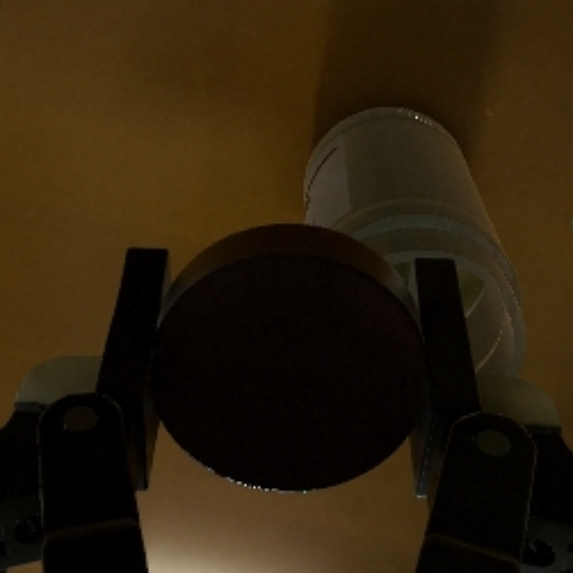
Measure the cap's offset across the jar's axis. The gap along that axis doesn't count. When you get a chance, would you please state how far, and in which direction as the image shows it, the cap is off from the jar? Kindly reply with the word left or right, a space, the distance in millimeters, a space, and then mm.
left 22.0 mm
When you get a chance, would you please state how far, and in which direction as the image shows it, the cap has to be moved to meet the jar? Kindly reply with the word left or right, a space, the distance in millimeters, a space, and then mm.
right 22.0 mm
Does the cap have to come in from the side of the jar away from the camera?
No
